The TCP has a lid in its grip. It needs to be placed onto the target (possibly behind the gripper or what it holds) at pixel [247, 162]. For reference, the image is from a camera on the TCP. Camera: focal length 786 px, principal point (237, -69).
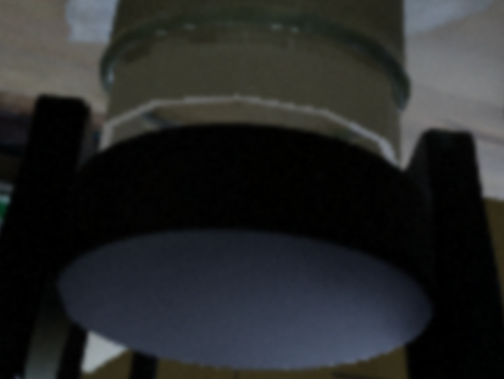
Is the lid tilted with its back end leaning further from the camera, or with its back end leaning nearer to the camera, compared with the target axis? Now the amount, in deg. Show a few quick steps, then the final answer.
If it were straight, the lid would be seen about 73° from end-on
It's seen about 64° from end-on
Its back end leans 73 - 64 = 9° nearer to the camera, so its leading end points further from the camera
So: nearer, 9°
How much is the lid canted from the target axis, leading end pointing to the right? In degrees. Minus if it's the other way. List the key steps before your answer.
Leading end at (246, 214)
10 mm back along its center line: (242, 286)
If it were straight, that would be at (240, 289)
The difference has a component of 1.6 px to the right
At about 7.46 px/mm, that's 1.6 / 7.46 = 0.2 mm
Its back end leans asin(0.2 / 10) = 1° that way, so its leading end points to the left
So: -1
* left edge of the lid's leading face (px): (69, 201)
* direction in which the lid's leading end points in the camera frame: [0.06, -0.70, 0.71]
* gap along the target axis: 7.5 mm
